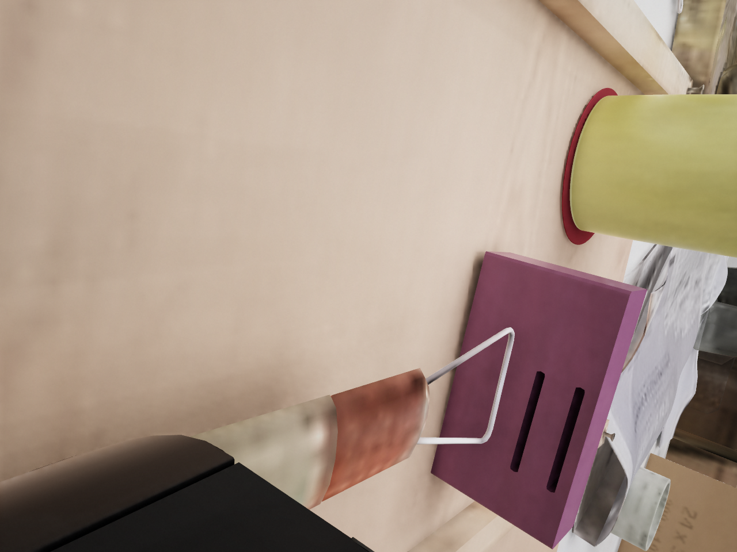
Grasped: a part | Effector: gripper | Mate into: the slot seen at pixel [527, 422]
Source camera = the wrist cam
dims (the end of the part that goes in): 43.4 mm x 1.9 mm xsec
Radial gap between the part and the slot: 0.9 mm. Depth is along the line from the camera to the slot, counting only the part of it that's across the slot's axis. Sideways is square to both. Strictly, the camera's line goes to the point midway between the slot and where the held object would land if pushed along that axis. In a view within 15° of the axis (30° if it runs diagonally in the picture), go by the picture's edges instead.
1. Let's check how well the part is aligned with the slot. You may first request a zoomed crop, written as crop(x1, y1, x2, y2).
crop(180, 60, 640, 520)
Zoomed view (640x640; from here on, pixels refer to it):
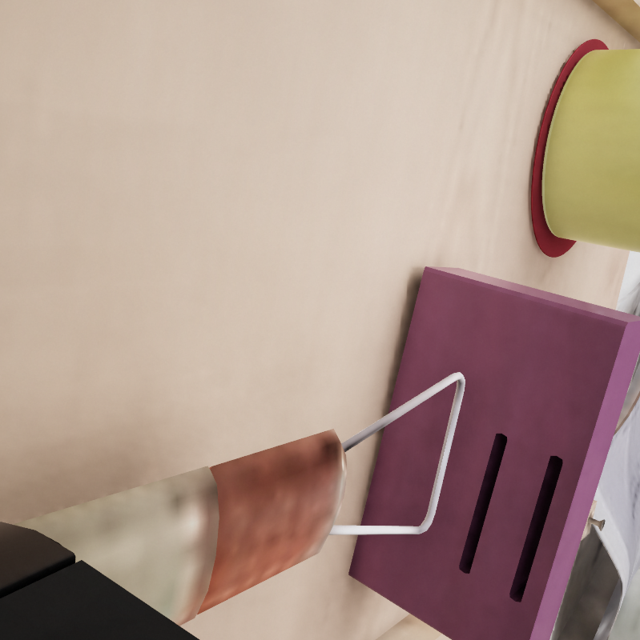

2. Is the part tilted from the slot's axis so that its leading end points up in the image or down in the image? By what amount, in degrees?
up, 1°

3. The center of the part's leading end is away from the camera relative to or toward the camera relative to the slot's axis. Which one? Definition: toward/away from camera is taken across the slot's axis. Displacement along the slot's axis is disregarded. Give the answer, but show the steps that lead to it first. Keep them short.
Leading end at (447, 451), slot at (482, 504)
Gap along the axis ≈ 34.5 mm
Pushed straight in, it lands at (501, 430)
Its miss has a component of 52.2 px toward the camera
Scale that way ≈ 3.12 px/mm
Offset = 52.2 / 3.12 = 16.7 mm
Answer: toward

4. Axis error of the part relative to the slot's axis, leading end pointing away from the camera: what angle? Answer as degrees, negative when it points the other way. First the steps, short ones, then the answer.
If it were straight, the part would be seen about 28° from end-on
It's seen about 31° from end-on
Its rear end leans 31 - 28 = 3° away from the camera, so its leading end points toward the camera
Answer: -3
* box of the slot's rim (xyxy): [458, 431, 508, 575]
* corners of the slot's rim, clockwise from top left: (496, 431), (508, 436), (469, 575), (458, 569)
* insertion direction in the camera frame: [0.65, -0.01, 0.76]
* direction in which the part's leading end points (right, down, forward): [0.67, -0.05, 0.74]
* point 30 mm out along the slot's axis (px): (435, 530)
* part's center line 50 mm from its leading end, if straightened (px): (335, 494)
